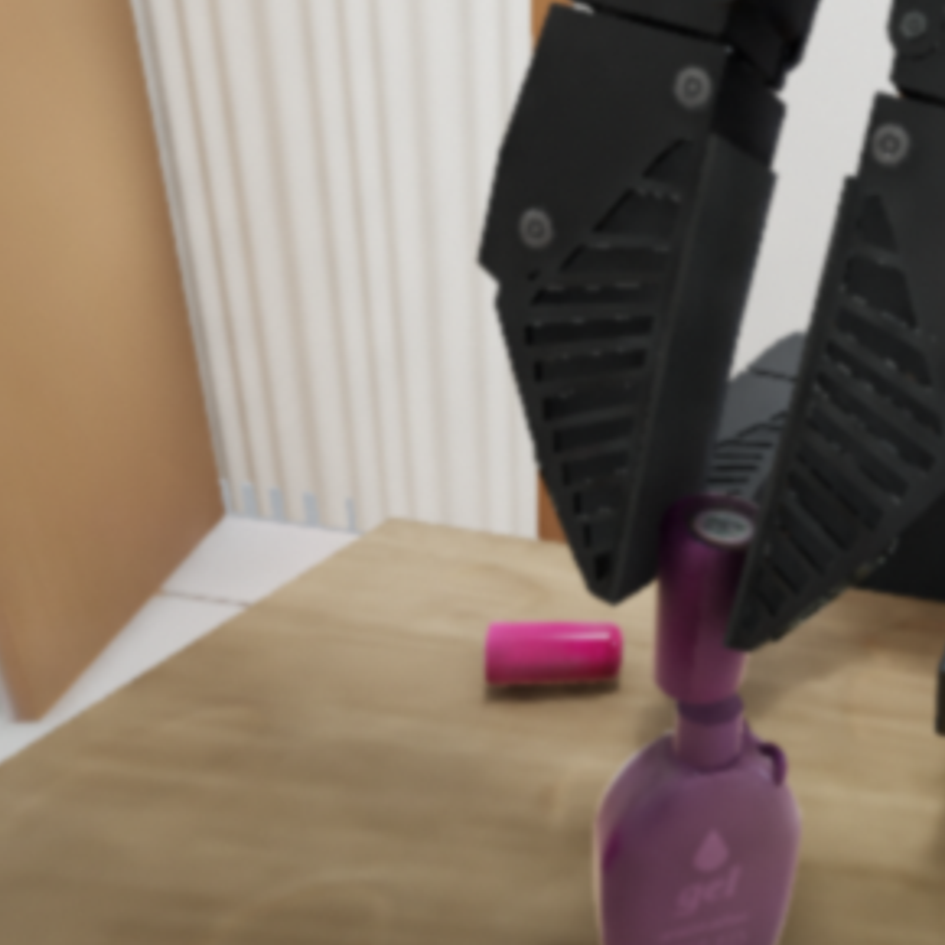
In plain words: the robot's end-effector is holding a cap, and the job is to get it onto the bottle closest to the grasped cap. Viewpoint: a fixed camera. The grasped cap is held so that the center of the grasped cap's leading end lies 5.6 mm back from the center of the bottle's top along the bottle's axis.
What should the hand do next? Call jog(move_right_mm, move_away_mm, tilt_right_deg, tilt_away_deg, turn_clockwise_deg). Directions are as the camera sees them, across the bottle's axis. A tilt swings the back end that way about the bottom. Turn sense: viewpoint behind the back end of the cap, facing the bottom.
jog(2.5, -0.7, -3, 8, 0)
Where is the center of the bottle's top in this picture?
[710, 704]
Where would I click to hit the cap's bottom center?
[697, 674]
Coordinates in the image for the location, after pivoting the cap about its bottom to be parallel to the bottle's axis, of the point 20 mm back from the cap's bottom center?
[705, 569]
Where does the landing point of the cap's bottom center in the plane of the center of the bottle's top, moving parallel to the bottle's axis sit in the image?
[695, 701]
